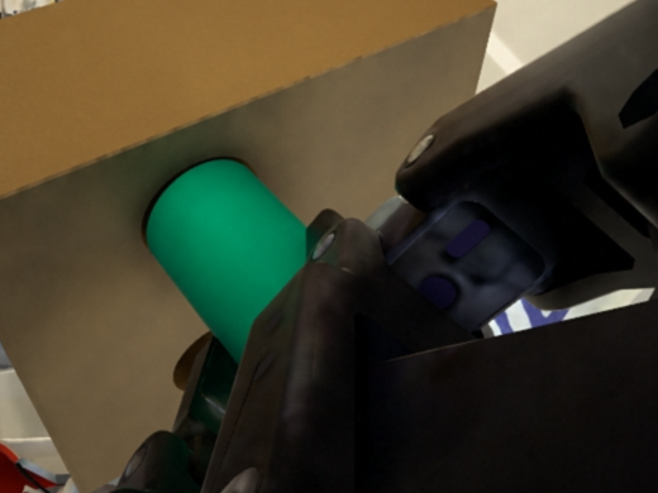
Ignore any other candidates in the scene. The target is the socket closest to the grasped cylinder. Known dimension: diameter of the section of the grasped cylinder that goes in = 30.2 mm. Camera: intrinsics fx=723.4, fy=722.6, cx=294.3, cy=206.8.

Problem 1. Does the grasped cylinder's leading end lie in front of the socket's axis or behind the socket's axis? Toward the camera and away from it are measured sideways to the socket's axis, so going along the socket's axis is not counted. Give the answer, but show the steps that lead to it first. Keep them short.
Leading end at [202, 213], socket at [202, 210]
Gap along the axis ≈ 2.4 mm
Pushed straight in, it lands at [197, 207]
Its miss has a component of 5.8 px toward the viewer
Scale that way ≈ 2.67 px/mm
Offset = 5.8 / 2.67 = 2.2 mm
So: in front

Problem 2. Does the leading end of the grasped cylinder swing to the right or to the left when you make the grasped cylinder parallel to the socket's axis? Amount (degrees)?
right, 4°
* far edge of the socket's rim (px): [226, 241]
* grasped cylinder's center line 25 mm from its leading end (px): [262, 279]
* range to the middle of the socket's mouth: 17.3 cm
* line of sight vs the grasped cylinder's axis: 50°
